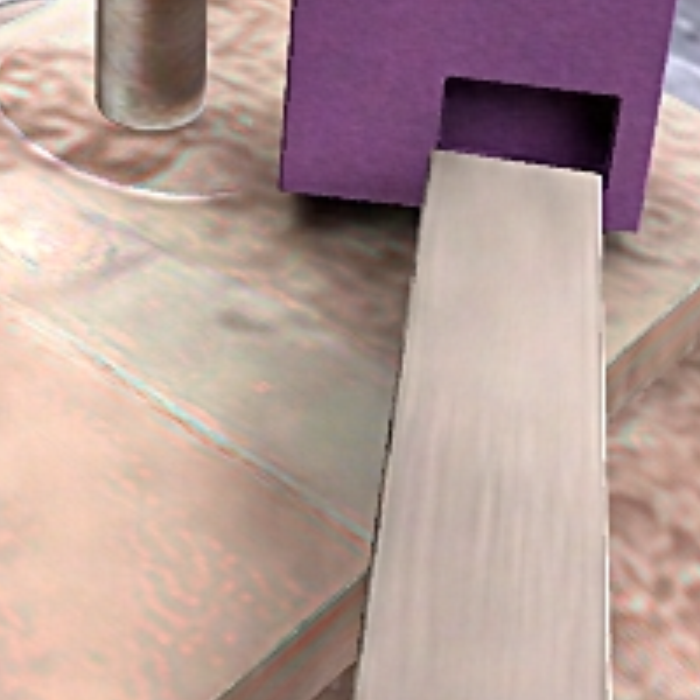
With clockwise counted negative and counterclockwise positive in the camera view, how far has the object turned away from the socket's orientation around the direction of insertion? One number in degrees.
-2°
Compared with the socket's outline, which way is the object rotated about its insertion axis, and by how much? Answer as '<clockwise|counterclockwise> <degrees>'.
clockwise 2
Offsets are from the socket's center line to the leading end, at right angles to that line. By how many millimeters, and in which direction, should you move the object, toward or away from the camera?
2.8 mm toward the camera
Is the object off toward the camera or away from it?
away
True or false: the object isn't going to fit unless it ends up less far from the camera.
True
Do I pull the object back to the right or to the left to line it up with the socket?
right
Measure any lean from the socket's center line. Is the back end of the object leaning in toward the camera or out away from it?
away
